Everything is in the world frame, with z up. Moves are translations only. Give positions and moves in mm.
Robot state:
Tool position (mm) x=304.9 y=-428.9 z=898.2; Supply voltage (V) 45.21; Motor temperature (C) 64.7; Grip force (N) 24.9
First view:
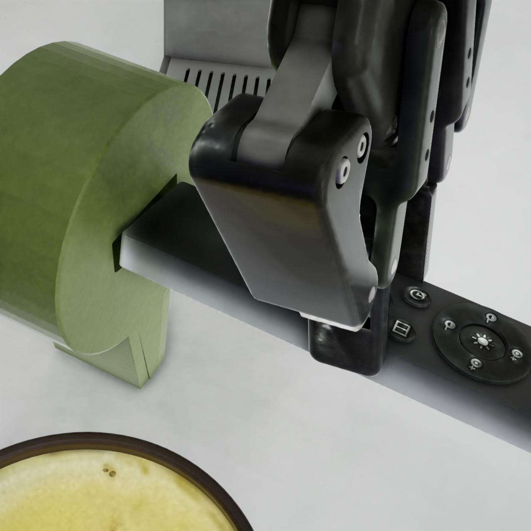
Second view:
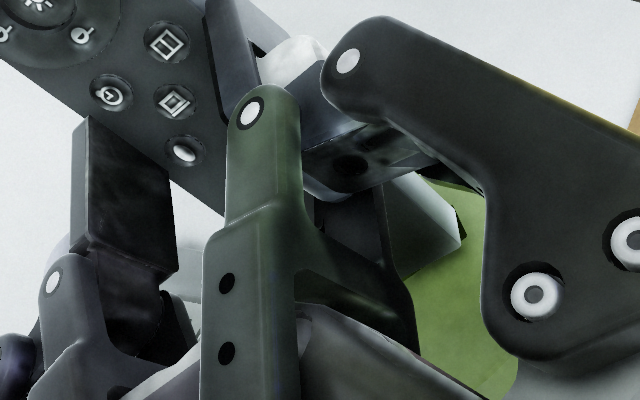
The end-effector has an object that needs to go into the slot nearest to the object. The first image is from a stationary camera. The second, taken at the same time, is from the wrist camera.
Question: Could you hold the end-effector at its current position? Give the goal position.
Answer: x=304.9 y=-428.9 z=898.2
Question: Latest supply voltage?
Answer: 45.21 V
